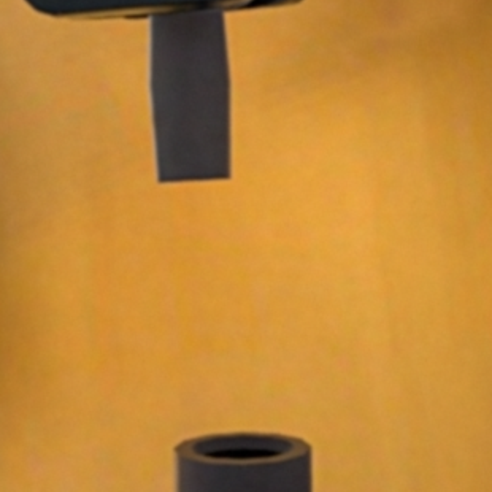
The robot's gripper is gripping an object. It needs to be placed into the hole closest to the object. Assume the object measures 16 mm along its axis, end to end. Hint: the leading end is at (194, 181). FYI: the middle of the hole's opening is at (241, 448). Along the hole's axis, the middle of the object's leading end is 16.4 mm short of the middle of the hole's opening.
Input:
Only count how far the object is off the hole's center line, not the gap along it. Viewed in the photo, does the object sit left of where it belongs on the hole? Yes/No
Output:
Yes
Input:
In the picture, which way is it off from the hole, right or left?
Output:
left
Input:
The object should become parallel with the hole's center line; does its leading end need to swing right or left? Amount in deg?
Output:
left, 3°
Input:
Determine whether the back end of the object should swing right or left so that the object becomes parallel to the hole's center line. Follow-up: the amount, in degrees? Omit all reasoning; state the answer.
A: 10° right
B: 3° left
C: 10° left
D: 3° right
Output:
D
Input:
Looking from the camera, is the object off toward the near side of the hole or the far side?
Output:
Near side
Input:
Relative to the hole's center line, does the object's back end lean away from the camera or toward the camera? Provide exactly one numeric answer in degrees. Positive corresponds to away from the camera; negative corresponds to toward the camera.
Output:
4
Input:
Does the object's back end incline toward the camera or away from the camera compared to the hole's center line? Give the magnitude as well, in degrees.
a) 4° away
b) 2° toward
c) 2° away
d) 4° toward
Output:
a
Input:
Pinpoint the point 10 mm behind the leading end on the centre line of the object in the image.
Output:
(186, 20)
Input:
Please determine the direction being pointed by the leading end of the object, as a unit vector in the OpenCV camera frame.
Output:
[0.05, 0.98, -0.17]
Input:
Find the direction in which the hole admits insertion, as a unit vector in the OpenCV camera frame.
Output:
[0.00, 0.99, -0.10]
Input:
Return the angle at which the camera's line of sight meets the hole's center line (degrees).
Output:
78°
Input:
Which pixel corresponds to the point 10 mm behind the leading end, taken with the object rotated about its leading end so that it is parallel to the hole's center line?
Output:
(195, 19)
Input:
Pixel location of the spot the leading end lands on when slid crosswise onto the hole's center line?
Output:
(243, 180)
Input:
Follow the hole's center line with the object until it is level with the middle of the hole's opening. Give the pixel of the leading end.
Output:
(192, 454)
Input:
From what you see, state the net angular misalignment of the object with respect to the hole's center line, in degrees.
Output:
5°
